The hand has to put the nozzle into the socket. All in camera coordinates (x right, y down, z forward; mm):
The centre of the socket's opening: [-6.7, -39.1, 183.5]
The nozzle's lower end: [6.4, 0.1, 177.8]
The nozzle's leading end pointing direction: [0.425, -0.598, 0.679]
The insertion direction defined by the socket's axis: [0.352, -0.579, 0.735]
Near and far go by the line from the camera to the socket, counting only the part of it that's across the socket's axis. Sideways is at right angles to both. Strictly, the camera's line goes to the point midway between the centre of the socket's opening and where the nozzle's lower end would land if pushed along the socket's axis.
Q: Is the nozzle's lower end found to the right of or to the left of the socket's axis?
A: right
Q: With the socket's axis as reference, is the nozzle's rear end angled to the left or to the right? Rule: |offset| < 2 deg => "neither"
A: left
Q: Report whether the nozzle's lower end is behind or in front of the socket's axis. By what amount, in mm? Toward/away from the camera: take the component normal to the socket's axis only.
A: 12.8 mm behind
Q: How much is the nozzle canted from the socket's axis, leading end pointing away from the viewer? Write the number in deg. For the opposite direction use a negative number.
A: -5
